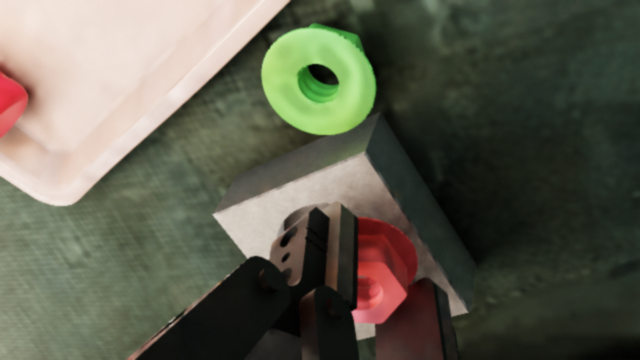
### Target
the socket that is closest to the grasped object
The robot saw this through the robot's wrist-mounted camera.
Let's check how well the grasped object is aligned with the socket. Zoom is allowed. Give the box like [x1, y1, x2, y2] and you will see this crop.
[200, 50, 510, 360]
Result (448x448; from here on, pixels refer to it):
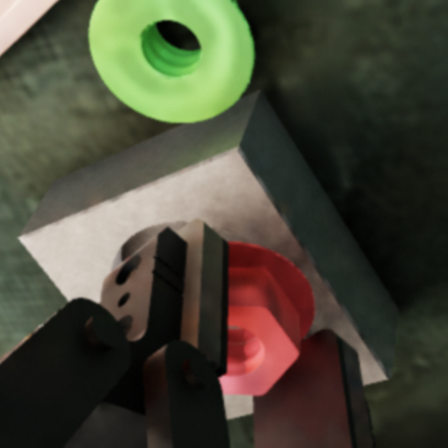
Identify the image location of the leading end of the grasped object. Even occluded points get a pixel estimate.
(231, 305)
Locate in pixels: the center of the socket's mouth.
(197, 295)
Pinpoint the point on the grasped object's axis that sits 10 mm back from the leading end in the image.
(229, 340)
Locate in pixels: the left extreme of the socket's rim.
(111, 265)
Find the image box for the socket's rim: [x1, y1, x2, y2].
[111, 222, 288, 362]
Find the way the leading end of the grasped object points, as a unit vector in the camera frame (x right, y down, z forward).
[0.08, -0.57, 0.81]
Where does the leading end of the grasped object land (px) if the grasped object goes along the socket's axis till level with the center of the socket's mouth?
(240, 275)
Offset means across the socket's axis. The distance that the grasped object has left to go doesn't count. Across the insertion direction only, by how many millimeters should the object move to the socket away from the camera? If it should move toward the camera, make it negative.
+9.5 mm
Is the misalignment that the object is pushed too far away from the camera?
No
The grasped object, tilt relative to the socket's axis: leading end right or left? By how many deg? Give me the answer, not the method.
Left, 10°
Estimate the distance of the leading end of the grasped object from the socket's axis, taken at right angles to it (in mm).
12.0 mm
